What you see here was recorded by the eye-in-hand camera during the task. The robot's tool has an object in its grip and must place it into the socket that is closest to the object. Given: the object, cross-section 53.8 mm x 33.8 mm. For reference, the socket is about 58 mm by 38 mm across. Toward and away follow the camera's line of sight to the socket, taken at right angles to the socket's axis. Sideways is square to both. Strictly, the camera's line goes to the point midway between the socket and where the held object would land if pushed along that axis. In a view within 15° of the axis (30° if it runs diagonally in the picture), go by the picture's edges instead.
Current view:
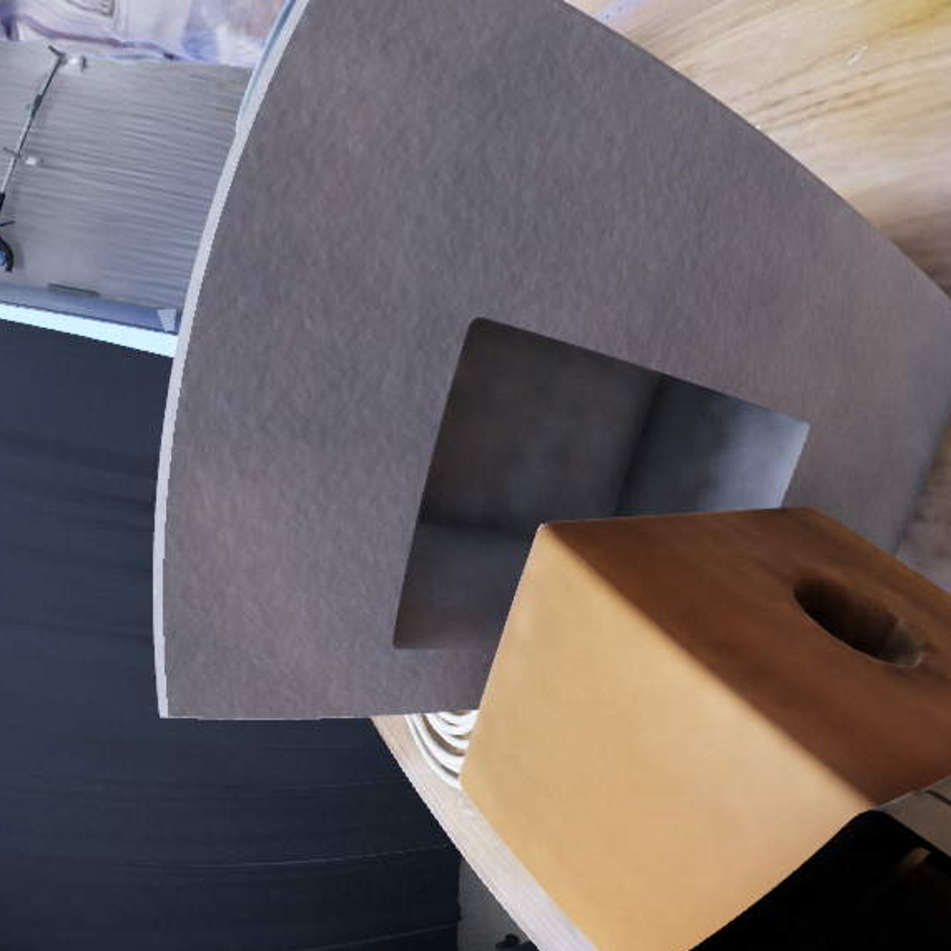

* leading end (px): (659, 624)
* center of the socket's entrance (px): (634, 519)
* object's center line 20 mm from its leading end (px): (779, 725)
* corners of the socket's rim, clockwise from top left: (472, 314), (811, 424), (728, 634), (390, 649)
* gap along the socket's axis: 9.2 mm
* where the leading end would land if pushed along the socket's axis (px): (618, 590)
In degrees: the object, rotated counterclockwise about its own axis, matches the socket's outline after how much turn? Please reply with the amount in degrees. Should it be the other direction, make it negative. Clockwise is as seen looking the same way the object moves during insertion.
-3
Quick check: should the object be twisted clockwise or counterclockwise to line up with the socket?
clockwise
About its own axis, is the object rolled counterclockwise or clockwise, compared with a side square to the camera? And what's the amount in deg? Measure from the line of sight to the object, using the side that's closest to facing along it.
33° counterclockwise
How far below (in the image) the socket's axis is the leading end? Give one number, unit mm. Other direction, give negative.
8.7
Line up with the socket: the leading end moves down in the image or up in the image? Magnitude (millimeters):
8.7 mm up
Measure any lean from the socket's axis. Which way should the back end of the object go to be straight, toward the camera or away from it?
Toward the camera, by 13°.
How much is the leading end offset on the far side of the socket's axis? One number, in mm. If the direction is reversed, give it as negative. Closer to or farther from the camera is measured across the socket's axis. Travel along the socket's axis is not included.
5.8
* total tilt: 13°
